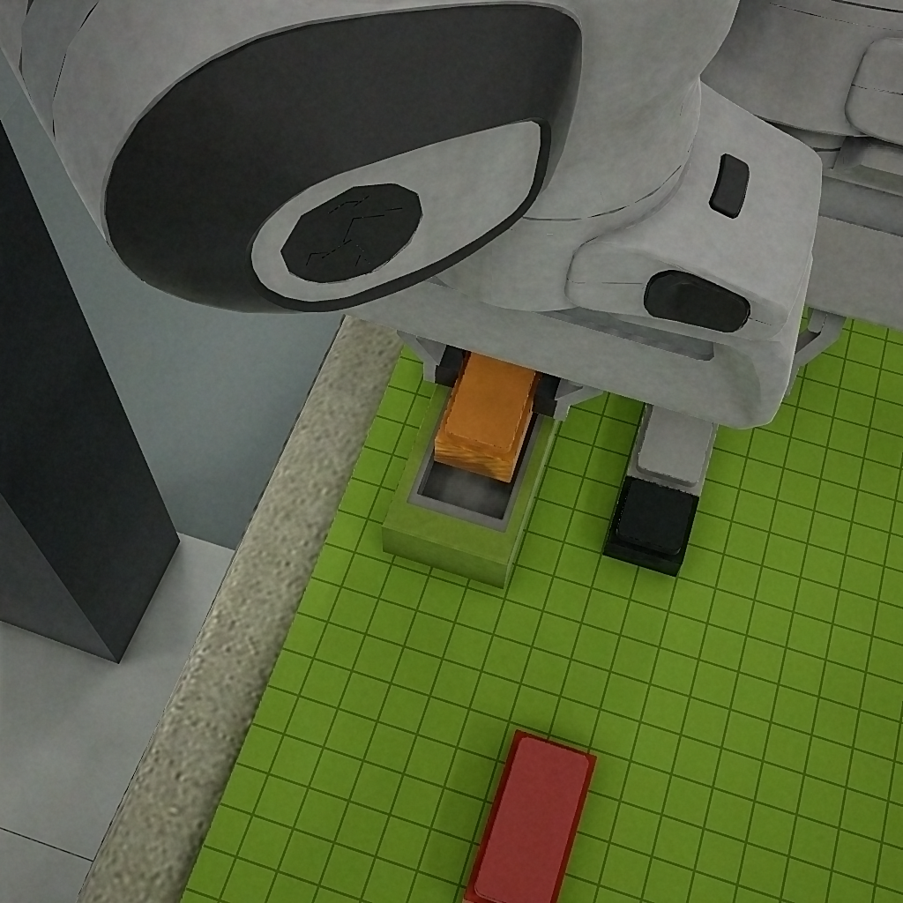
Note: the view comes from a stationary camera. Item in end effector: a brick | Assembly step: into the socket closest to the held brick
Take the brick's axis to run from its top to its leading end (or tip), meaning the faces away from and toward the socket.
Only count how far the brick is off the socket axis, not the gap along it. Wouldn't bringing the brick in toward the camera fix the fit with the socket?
Yes
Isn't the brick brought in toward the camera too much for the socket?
No
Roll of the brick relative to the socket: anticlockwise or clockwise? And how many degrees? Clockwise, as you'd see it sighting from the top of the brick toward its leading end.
anticlockwise, 0.7°
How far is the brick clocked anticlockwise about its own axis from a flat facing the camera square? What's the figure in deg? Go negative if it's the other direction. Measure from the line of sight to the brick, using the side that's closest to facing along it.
-10.7
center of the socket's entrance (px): [484, 435]
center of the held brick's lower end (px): [494, 405]
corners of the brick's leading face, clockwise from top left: [480, 331], [552, 351], [509, 483], [434, 460]
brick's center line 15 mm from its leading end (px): [496, 387]
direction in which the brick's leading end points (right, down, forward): [-0.02, 0.43, 0.90]
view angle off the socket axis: 28.2°
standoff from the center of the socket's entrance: 8 mm
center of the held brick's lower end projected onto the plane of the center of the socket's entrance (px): [493, 413]
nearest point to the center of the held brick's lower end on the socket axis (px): [485, 427]
